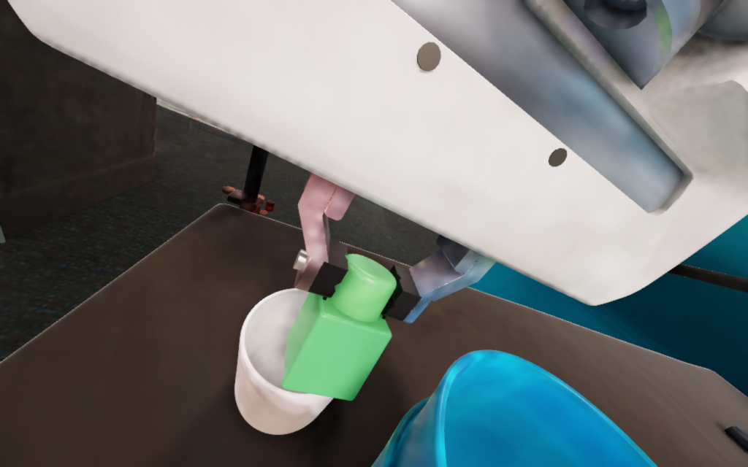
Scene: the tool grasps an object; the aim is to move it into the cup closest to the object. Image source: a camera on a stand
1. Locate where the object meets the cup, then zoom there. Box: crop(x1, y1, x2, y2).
crop(160, 117, 510, 467)
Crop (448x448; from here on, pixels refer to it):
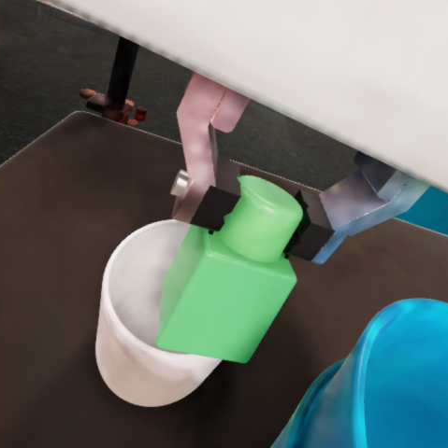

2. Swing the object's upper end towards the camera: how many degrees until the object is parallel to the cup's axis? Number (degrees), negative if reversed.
16

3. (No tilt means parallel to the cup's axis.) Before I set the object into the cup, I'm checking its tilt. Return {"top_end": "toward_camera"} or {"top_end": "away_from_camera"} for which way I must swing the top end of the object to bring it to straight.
{"top_end": "toward_camera"}

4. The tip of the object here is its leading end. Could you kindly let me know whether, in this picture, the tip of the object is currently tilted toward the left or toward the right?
The tip is tilted toward the left.

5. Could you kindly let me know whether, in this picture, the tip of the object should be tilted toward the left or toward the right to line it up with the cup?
The tip should be tilted toward the right.

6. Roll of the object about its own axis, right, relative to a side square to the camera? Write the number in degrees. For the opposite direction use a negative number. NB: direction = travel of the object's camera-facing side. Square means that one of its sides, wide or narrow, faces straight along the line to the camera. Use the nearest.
24

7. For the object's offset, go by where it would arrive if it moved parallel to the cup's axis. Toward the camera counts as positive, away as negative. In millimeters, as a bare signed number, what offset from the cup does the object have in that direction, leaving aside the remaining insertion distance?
17.3

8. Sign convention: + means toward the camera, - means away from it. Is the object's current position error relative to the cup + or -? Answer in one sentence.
The error is +.

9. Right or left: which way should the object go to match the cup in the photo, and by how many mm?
Left, 11.3 mm

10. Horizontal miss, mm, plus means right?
11.3 mm

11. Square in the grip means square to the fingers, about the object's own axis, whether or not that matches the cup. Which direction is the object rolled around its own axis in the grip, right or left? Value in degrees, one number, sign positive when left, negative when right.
0
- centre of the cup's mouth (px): (189, 276)
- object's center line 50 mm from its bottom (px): (268, 199)
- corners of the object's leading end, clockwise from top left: (163, 276), (236, 295), (248, 366), (153, 349)
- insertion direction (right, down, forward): [-0.40, 0.81, 0.43]
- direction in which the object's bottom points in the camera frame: [-0.47, 0.87, 0.16]
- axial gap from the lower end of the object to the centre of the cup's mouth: 5.5 mm
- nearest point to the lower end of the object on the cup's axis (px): (193, 268)
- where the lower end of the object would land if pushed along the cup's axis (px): (197, 326)
